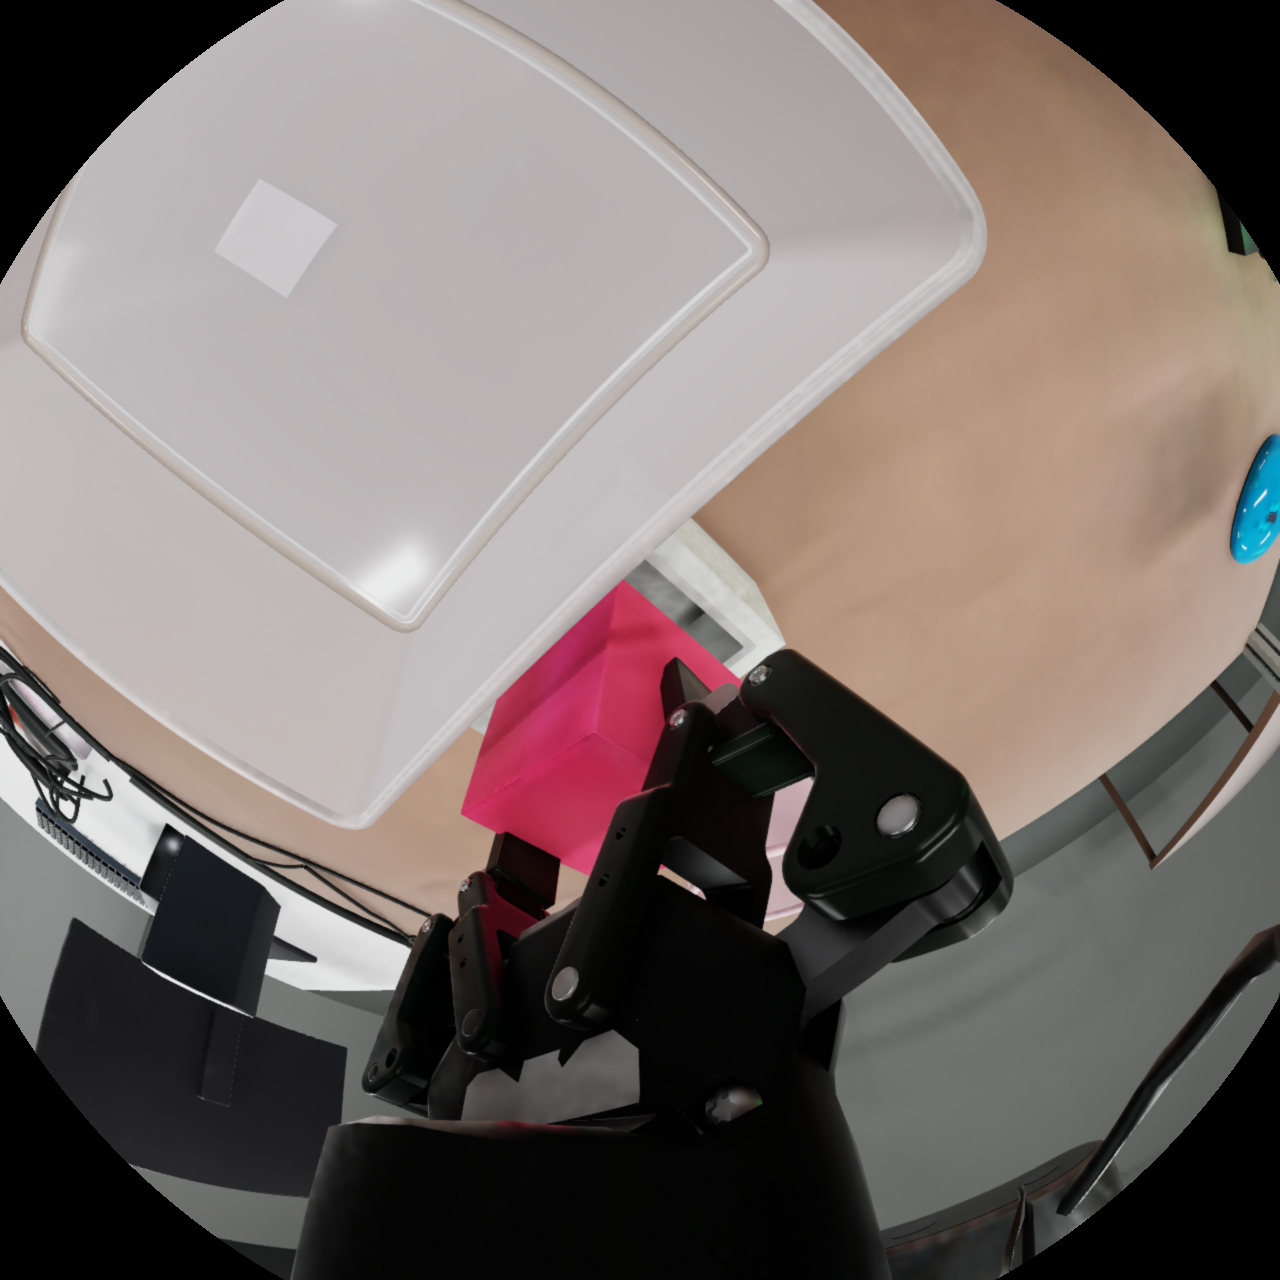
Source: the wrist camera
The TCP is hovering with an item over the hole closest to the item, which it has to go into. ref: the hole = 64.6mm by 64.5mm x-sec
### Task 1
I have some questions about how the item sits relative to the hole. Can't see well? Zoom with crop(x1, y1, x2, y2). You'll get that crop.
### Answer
crop(410, 420, 940, 950)
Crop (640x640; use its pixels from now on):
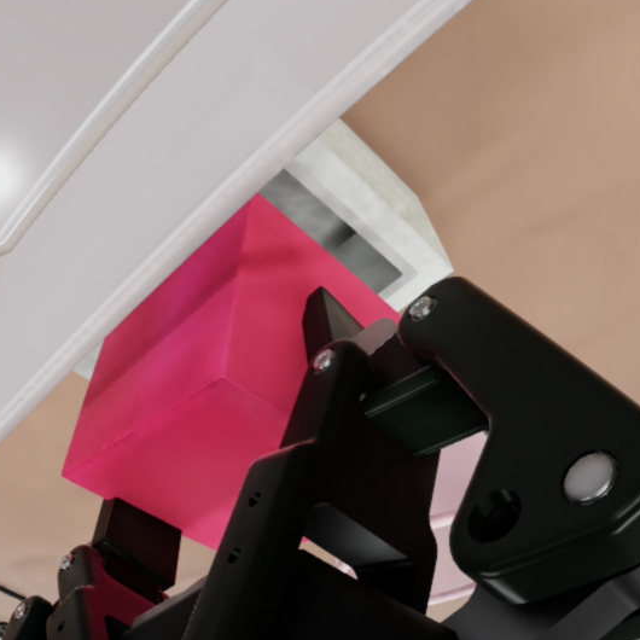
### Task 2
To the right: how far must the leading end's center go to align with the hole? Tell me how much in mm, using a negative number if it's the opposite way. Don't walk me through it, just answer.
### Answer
1.2
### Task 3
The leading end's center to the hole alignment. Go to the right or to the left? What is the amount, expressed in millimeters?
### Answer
1.2 mm right
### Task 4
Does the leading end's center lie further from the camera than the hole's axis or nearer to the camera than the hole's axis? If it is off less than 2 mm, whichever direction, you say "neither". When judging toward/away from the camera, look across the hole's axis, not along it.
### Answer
Further
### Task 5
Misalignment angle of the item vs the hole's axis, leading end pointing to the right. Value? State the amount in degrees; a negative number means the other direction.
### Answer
8
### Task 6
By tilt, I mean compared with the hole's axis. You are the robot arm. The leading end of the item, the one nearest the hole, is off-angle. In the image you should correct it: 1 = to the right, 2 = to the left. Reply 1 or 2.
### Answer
2
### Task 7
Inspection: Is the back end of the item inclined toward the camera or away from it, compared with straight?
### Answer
The back end is inclined 2° away from the camera.
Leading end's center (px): (255, 309)
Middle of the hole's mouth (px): (257, 280)
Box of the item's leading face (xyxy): [115, 185, 401, 398]
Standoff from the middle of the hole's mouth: 6.8 mm
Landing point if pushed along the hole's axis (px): (254, 294)
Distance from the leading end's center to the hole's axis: 5.4 mm
